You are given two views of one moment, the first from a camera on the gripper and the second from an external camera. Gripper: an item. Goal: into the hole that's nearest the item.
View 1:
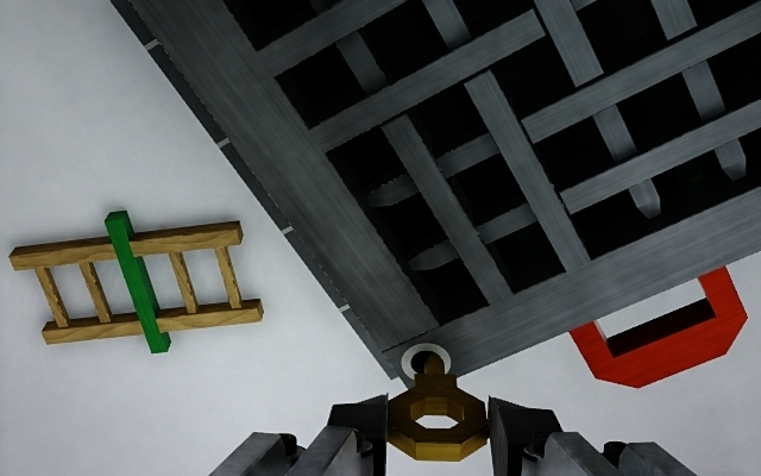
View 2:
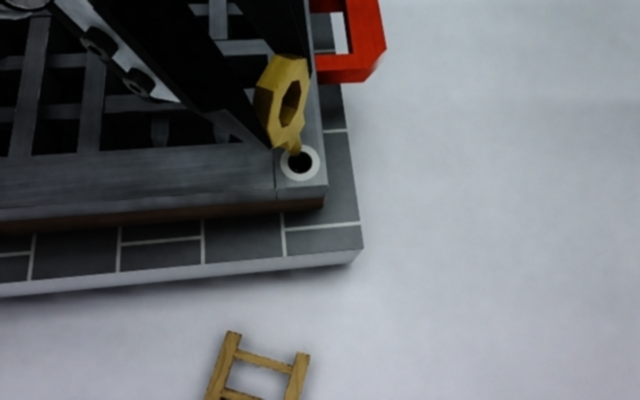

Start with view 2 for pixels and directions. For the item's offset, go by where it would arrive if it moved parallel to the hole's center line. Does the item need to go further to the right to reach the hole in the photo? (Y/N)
Y

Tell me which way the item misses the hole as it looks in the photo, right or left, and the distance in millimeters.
Left, 2 millimeters

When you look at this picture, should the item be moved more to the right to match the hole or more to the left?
right

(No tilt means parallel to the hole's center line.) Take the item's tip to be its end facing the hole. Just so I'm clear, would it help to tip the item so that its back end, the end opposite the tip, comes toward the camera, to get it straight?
Yes

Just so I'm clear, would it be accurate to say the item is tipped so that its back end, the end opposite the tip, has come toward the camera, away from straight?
No

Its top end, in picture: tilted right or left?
left

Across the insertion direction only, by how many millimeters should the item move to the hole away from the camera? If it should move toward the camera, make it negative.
-3 mm

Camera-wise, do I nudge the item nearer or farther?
nearer
